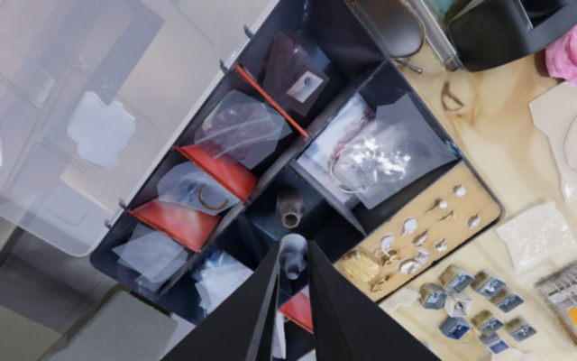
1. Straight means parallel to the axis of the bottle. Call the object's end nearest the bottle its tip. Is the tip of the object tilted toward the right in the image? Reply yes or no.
yes
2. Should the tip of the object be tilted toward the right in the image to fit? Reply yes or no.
no
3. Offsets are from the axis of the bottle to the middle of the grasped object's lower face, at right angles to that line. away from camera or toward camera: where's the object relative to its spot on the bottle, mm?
away from camera, 4.0 mm
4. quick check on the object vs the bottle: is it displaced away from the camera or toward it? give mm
away from the camera, 4.0 mm
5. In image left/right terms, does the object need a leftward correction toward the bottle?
Yes
